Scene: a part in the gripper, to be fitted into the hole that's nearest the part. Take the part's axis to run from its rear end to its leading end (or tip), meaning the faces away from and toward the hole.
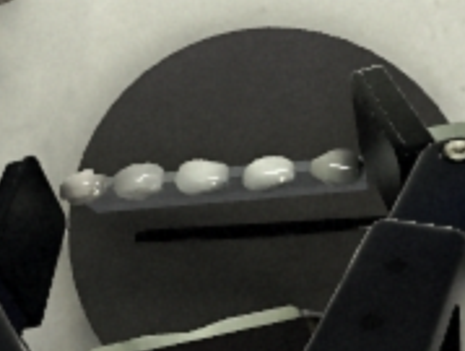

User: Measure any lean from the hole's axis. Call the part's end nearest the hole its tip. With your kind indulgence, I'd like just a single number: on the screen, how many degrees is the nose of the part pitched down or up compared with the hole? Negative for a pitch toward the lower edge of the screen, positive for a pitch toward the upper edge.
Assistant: -7°
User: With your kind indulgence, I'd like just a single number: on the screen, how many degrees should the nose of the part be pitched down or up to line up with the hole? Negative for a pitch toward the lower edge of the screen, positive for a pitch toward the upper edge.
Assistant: +7°
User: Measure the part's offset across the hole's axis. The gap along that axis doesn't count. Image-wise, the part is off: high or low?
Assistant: High
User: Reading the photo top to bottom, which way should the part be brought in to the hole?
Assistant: Toward the bottom
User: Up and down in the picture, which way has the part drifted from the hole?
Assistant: Up
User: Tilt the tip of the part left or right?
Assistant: Left
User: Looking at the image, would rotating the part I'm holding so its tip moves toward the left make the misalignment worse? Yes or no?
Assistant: No
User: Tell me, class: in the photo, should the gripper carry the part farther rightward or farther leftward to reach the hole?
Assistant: It should carry it farther rightward.
